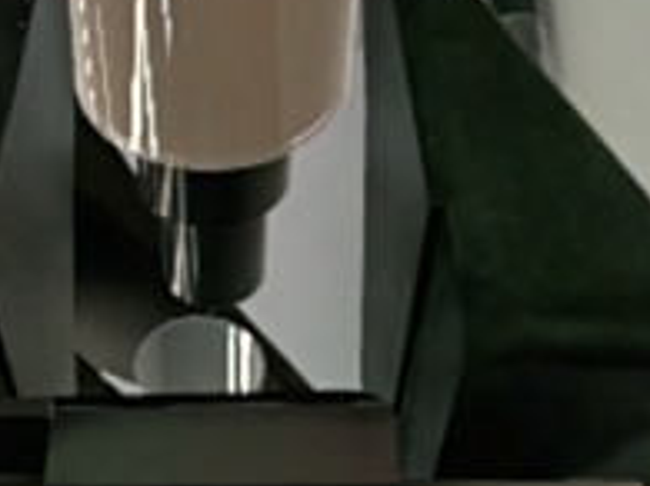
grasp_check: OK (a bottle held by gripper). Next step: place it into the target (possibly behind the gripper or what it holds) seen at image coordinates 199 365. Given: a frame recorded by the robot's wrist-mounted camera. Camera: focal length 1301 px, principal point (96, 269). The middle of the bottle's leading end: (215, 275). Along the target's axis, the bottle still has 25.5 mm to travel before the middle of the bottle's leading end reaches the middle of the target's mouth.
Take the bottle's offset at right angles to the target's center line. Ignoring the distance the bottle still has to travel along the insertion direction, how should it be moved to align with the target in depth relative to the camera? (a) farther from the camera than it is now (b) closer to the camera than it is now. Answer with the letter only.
a

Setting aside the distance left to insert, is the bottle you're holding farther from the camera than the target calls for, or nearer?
Nearer

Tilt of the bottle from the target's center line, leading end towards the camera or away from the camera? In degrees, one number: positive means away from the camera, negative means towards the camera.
-1

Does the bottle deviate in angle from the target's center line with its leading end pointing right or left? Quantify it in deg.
right, 1°

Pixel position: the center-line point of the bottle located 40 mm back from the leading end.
(212, 71)

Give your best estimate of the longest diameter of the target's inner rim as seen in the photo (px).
123 px

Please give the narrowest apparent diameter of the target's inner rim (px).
94 px

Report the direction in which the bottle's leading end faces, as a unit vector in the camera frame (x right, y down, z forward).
[0.07, 0.70, 0.71]

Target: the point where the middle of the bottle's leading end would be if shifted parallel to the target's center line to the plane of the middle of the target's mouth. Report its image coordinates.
(214, 375)

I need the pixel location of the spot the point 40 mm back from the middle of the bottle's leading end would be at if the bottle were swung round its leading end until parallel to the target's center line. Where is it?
(215, 75)
